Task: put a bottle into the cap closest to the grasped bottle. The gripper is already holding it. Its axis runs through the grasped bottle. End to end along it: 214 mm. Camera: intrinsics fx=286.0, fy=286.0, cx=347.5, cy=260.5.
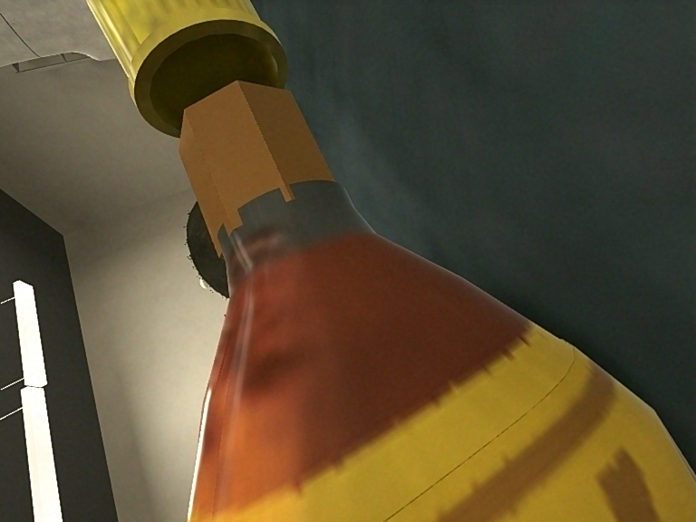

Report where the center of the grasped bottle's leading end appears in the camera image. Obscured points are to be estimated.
(246, 136)
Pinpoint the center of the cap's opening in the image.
(220, 92)
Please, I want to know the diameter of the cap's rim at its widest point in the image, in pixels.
132 px
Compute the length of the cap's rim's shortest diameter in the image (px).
95 px
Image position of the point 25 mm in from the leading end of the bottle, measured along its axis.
(292, 241)
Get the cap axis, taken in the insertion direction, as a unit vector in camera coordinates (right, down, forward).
[-0.48, -0.88, 0.00]
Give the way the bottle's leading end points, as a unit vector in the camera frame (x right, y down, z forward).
[-0.42, -0.89, 0.19]
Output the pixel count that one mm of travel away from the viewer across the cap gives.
3.3
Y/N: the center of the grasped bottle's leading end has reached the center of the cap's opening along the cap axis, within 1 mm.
no
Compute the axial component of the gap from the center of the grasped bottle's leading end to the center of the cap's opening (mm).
13.0 mm
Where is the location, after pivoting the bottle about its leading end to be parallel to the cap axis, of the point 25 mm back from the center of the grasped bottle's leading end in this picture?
(304, 241)
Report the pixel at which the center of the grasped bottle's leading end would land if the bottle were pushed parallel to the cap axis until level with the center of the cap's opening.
(216, 81)
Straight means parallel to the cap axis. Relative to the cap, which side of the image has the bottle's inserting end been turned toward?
Right
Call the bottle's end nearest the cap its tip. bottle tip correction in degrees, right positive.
-4
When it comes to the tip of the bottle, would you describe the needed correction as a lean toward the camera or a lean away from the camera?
Toward
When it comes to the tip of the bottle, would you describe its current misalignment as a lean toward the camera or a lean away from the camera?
Away
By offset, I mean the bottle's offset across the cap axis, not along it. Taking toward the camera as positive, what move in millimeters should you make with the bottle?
-3.2 mm
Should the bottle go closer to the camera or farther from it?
Farther
